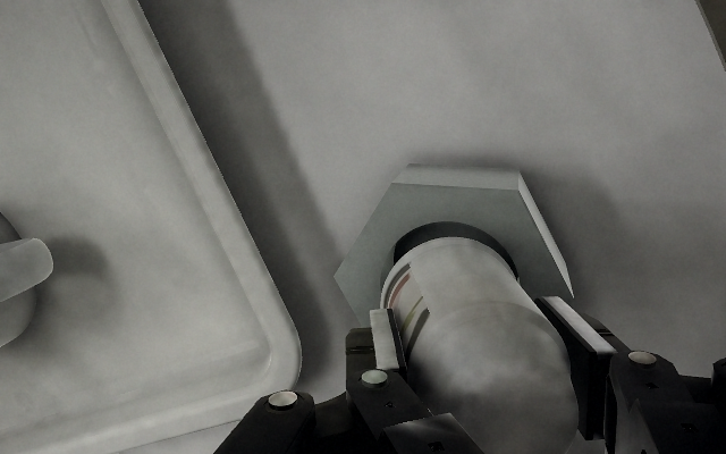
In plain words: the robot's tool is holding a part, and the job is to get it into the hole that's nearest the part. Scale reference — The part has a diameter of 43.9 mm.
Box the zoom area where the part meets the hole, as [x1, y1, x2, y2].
[280, 144, 590, 454]
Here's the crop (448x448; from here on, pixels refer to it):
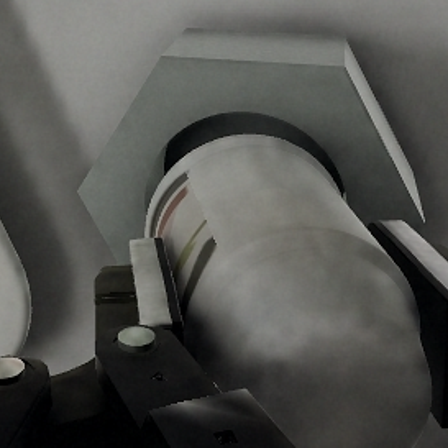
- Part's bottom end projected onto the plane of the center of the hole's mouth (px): (247, 216)
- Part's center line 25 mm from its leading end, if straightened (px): (230, 281)
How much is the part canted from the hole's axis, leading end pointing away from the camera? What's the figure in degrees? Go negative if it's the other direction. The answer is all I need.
+6.4
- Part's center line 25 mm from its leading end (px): (268, 276)
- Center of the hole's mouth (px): (243, 208)
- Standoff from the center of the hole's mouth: 7.5 mm
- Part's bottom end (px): (244, 229)
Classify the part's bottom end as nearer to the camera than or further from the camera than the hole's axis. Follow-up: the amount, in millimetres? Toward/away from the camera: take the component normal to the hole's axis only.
1.5 mm further
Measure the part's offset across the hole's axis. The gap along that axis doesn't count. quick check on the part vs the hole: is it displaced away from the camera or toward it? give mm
away from the camera, 1.5 mm
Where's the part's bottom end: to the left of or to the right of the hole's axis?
Right
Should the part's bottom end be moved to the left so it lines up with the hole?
Yes
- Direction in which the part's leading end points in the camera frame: [-0.04, -0.24, 0.97]
